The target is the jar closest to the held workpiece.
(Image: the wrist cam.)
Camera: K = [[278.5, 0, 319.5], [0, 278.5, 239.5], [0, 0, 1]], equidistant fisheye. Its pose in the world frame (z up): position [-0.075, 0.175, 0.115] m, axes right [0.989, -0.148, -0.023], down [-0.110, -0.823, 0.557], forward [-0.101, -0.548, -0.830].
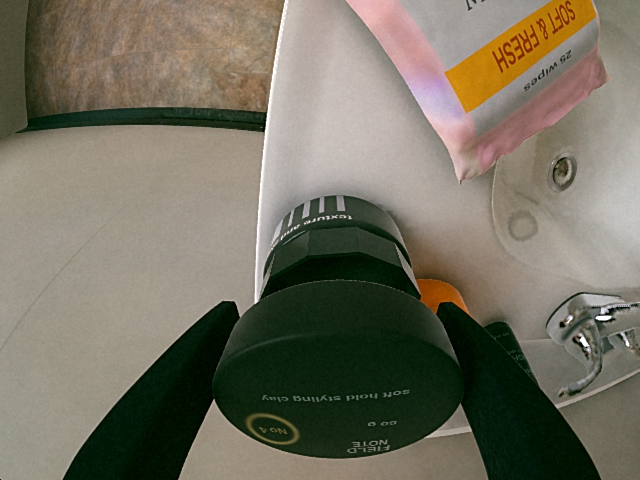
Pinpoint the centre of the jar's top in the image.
(339, 317)
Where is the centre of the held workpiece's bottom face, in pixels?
(338, 368)
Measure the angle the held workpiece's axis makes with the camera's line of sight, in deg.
52°
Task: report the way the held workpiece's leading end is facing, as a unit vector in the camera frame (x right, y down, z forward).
[0.05, -0.43, 0.90]
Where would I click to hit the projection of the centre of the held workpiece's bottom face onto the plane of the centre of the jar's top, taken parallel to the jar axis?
(337, 312)
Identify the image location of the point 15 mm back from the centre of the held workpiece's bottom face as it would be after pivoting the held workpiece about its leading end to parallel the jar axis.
(339, 409)
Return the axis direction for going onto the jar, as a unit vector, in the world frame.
[0.00, 0.00, -1.00]
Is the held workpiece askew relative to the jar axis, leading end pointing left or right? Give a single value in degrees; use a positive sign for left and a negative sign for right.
-1
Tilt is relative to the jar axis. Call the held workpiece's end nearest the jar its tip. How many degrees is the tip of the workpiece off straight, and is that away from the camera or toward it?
8°, away from the camera
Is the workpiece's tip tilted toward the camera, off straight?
No.
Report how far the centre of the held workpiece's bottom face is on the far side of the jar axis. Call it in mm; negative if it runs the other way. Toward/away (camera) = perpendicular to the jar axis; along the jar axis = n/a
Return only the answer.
-3.2
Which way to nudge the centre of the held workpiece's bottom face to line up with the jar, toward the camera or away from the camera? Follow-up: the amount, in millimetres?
away, 3.2 mm
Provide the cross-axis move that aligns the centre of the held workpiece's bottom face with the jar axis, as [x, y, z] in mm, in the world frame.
[0.6, -3.3, 0.0]
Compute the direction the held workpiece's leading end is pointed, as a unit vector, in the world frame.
[0.01, -0.15, -0.99]
